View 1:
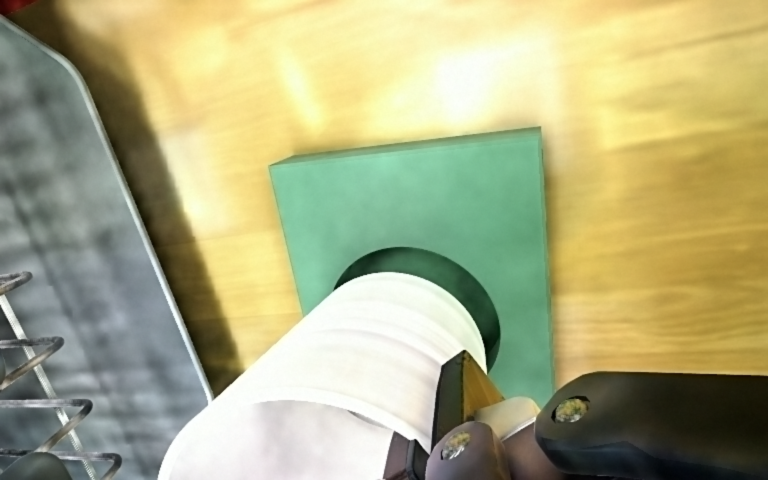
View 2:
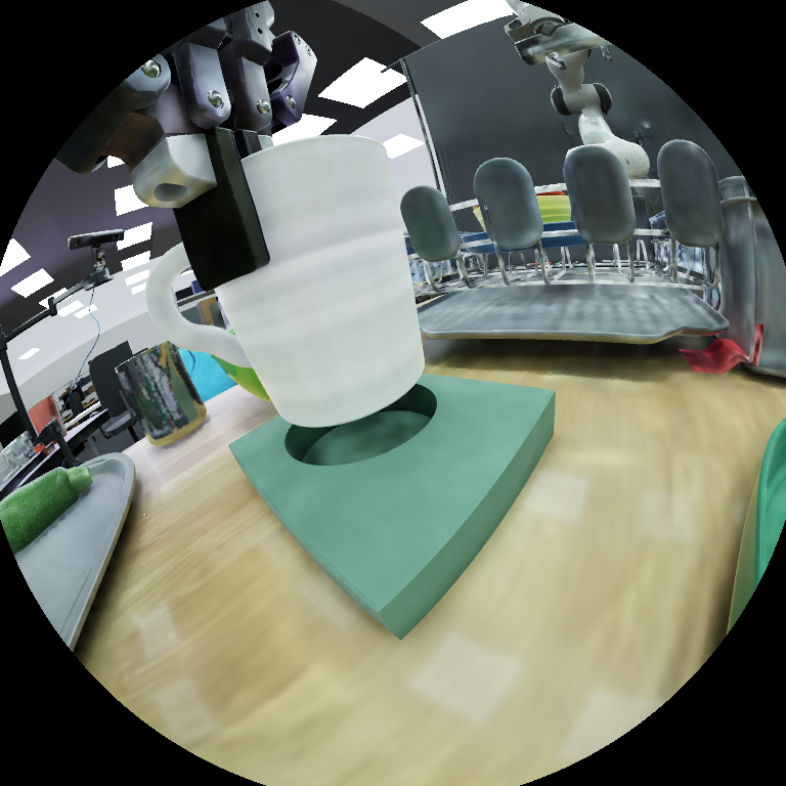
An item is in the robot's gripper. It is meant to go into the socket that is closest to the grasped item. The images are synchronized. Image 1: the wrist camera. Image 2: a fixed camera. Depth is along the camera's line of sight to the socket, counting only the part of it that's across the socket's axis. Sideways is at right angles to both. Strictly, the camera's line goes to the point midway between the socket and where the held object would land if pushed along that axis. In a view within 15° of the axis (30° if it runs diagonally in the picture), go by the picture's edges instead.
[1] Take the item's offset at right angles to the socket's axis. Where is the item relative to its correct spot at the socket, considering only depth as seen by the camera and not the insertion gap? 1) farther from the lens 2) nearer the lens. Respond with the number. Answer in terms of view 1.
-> 1

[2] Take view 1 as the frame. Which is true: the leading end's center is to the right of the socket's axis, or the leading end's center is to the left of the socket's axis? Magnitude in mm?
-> 1 mm left

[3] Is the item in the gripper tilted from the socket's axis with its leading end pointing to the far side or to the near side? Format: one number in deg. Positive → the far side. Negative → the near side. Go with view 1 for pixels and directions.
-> 7

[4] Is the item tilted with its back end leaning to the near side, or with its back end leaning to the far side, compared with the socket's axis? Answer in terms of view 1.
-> near side

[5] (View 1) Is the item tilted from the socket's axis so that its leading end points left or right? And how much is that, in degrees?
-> 2° left
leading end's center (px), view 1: (394, 355)
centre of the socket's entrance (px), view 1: (410, 328)
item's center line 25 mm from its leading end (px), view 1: (379, 393)
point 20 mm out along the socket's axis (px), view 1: (396, 357)
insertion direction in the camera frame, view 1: [0.29, -0.35, 0.89]
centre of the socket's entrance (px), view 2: (358, 415)
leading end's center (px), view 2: (349, 379)
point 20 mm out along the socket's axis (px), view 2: (344, 372)
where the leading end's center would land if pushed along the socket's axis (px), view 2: (359, 411)
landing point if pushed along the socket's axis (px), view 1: (405, 332)
